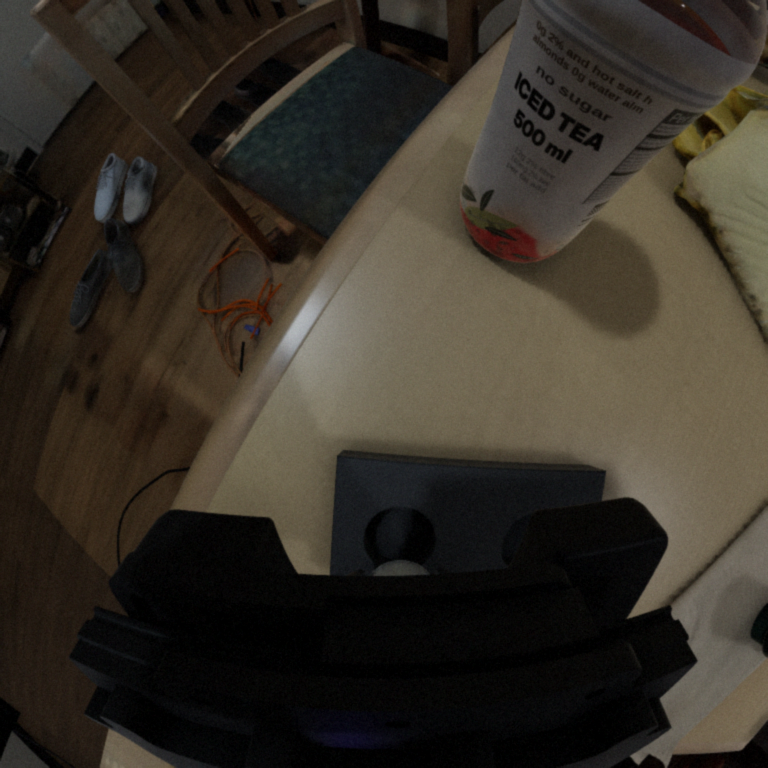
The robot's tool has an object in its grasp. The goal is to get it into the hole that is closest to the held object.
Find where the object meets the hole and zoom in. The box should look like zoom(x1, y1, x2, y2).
zoom(290, 470, 520, 700)
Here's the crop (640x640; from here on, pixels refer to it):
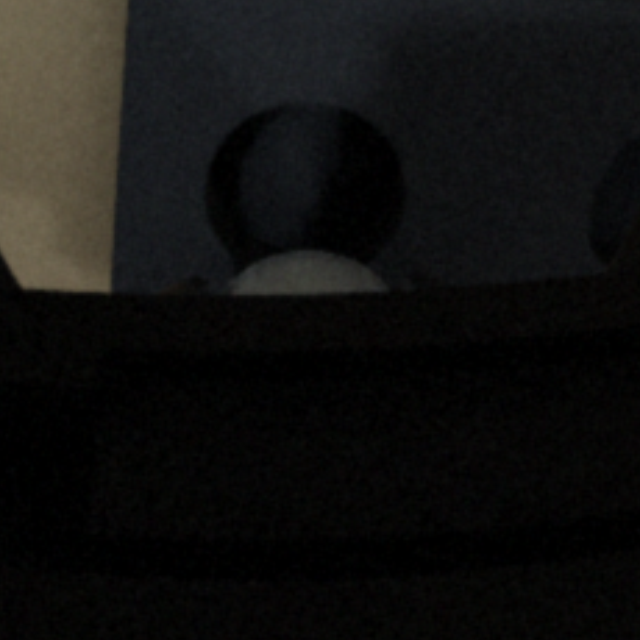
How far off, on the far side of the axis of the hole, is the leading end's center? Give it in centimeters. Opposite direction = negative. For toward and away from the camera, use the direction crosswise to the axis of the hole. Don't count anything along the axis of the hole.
2.2
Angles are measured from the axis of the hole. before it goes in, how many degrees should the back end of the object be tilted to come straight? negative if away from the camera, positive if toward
-10.6°
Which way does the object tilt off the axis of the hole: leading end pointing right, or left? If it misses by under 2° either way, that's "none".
none
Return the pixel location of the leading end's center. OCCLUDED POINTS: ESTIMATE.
[306, 340]
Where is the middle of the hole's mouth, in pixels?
[305, 195]
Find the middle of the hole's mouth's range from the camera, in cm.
17.8 cm
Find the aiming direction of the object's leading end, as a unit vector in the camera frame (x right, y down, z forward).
[0.04, 0.23, 0.97]
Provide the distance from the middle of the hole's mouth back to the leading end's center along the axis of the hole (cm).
1.1
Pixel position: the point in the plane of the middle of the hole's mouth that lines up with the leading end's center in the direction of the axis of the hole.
[306, 311]
